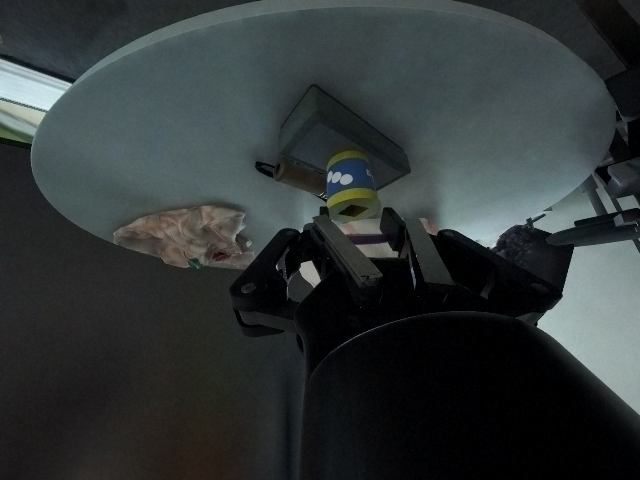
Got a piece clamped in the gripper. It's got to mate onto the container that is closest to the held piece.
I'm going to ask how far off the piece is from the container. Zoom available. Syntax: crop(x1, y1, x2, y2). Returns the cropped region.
crop(310, 160, 410, 260)
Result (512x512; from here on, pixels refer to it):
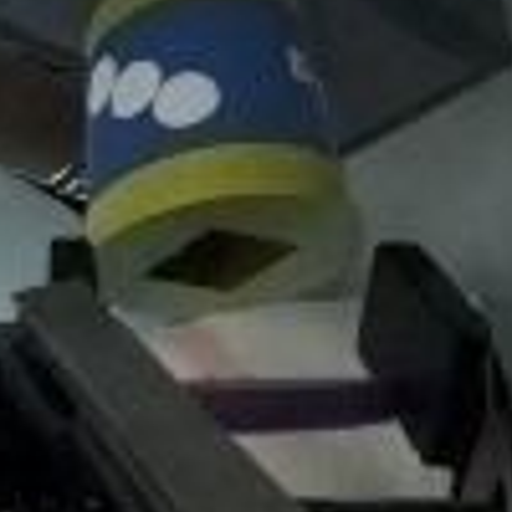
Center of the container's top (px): (220, 264)
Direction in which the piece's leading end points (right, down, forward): [-0.04, -1.00, -0.05]
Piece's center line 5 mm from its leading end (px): (237, 414)
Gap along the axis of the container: 22.0 mm
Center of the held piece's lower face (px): (237, 383)
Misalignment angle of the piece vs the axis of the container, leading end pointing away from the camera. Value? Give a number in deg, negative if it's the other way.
-19
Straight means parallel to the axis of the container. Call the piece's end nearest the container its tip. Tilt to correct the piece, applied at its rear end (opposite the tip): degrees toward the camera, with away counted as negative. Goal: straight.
19°
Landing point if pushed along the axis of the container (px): (221, 260)
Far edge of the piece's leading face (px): (240, 379)
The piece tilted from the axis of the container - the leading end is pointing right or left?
Right
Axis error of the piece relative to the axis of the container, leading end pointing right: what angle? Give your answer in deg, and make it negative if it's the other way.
5
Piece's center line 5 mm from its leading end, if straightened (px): (240, 413)
